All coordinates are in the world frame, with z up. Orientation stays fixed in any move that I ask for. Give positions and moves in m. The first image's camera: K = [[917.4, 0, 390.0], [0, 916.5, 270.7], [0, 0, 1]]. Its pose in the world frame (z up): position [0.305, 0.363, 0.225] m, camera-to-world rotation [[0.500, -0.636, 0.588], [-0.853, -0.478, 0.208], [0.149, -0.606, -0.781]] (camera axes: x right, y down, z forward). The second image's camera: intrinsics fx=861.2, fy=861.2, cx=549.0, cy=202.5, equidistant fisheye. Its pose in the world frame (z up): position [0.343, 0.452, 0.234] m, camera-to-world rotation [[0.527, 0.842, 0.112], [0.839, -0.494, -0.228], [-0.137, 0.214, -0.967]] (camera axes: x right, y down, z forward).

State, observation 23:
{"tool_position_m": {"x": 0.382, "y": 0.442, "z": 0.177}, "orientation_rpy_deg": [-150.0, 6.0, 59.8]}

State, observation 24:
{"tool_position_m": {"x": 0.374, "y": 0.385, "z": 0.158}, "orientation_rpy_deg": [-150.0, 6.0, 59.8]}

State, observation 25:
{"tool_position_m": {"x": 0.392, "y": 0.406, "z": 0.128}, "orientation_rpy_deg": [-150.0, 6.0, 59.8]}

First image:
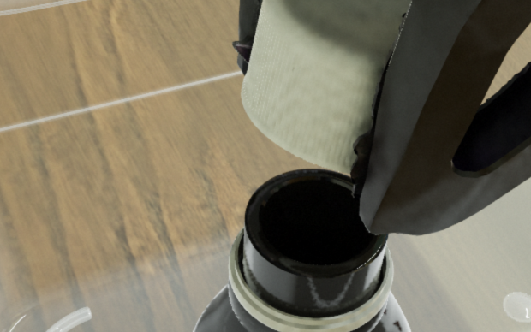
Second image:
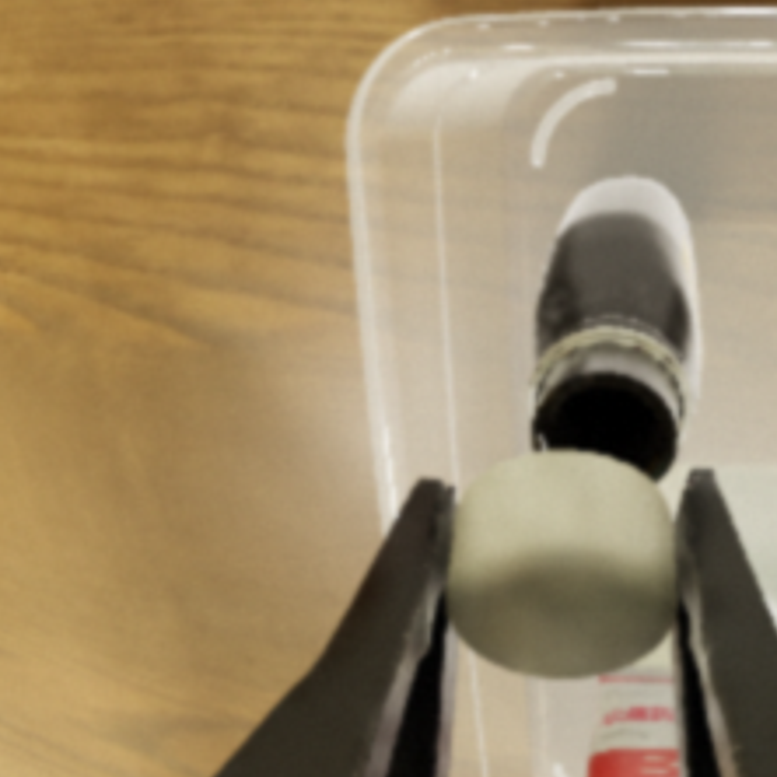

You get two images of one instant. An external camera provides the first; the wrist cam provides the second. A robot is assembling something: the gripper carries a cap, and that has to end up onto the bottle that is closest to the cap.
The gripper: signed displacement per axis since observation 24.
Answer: {"x": 0.018, "y": 0.021, "z": -0.030}

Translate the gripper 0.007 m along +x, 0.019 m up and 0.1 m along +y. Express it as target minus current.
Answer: {"x": 0.007, "y": 0.100, "z": 0.019}
